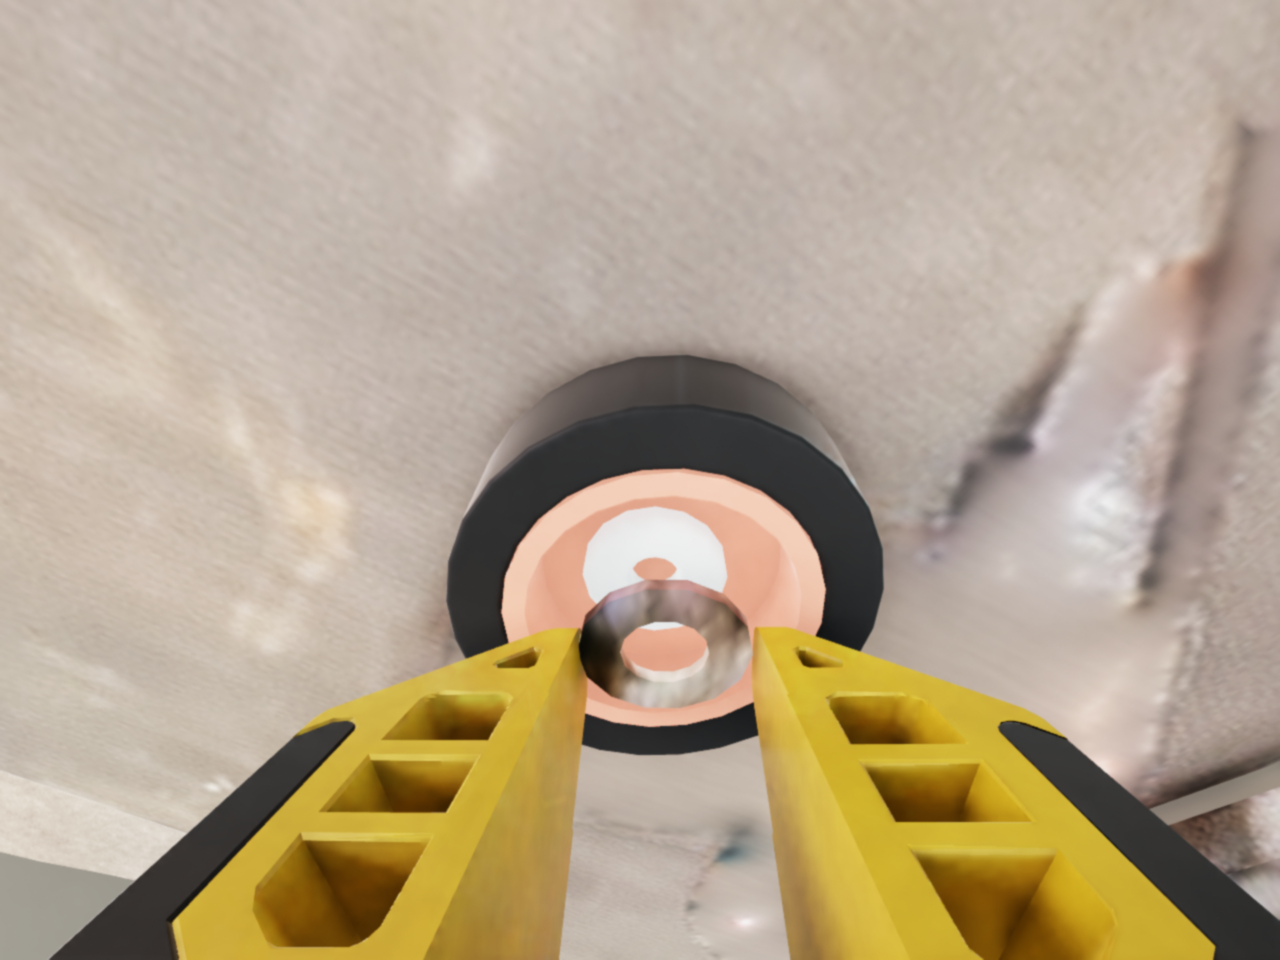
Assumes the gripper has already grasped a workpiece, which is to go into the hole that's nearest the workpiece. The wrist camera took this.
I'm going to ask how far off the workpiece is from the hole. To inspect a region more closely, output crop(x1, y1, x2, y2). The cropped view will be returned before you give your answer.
crop(510, 380, 970, 840)
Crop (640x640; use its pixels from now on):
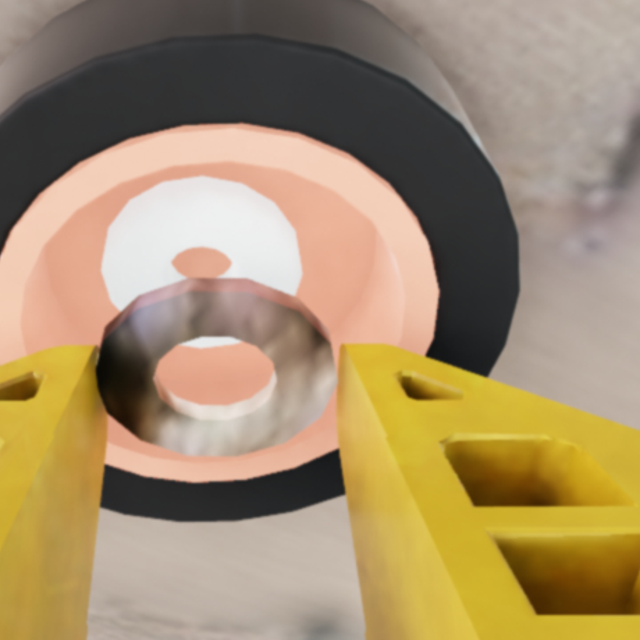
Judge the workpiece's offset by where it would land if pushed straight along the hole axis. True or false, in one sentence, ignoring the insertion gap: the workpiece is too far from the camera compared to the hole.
True, it is too far from the camera.
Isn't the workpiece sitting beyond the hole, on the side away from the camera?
Yes
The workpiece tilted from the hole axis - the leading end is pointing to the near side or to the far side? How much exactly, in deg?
near side, 1°
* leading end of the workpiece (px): (214, 365)
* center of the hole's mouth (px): (208, 329)
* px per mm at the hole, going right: 8.9
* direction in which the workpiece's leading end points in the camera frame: [0.03, -0.54, 0.84]
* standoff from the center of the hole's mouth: 4 mm
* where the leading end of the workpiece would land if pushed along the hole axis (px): (214, 341)
